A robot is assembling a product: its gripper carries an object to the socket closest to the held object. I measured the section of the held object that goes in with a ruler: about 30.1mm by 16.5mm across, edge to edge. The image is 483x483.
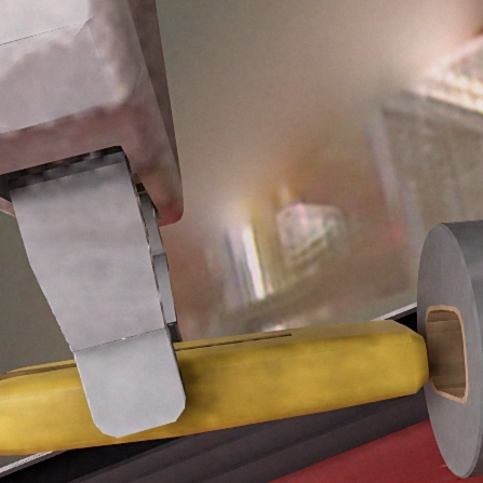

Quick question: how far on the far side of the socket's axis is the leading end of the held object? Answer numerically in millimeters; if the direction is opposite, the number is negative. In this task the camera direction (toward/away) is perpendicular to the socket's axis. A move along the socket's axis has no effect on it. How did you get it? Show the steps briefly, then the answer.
Leading end at (416, 353), socket at (445, 351)
Gap along the axis ≈ 3.4 mm
Pushed straight in, it lands at (431, 351)
Its miss has a component of 13.4 px away from the camera
Scale that way ≈ 1.04 px/mm
Offset = 13.4 / 1.04 = 12.9 mm
Final answer: 12.9
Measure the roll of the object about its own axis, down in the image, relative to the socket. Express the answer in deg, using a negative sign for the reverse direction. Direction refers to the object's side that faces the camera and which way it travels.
7
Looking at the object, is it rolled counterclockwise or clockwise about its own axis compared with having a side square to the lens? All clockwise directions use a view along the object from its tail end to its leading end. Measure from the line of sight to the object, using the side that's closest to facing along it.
clockwise
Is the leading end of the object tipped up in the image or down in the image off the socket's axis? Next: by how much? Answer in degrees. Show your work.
Leading end at (416, 353)
50 mm back along its center line: (195, 386)
If it were straight, that would be at (194, 375)
The difference has a component of 10.3 px down in the image
At about 4.53 px/mm, that's 10.3 / 4.53 = 2.3 mm
Its tail end leans asin(2.3 / 50) = 3° that way, so its leading end points up in the image
Final answer: up, 3 degrees
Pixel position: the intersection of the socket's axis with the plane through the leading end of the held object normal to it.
(429, 353)
